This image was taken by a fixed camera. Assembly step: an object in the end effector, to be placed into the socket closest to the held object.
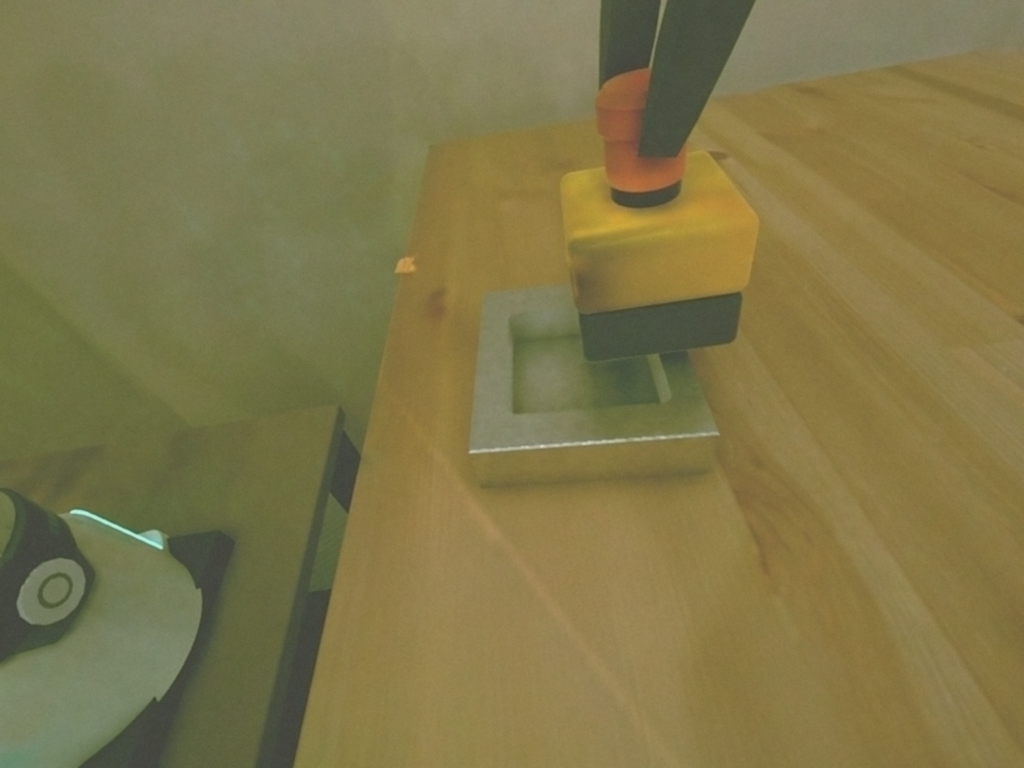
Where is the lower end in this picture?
(646, 312)
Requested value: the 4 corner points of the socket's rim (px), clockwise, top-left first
(508, 314), (640, 300), (674, 401), (506, 415)
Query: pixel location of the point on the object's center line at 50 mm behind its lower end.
(644, 224)
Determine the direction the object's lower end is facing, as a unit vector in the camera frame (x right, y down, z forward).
[0.22, 0.70, 0.68]
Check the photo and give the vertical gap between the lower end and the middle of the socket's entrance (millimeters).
6 mm
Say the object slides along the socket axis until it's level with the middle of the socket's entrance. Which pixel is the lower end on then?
(645, 321)
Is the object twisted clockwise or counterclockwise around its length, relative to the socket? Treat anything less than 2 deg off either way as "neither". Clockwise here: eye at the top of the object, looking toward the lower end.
neither
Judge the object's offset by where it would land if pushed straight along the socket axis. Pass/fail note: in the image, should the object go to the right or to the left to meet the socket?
To the left
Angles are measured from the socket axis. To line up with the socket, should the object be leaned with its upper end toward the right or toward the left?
Its upper end should be leaned toward the right.
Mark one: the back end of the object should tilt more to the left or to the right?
right
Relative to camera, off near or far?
Far
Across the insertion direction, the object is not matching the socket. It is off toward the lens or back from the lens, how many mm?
Back from the lens, 25 mm.
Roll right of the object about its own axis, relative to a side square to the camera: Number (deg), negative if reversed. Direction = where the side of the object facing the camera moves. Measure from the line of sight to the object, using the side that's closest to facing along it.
9
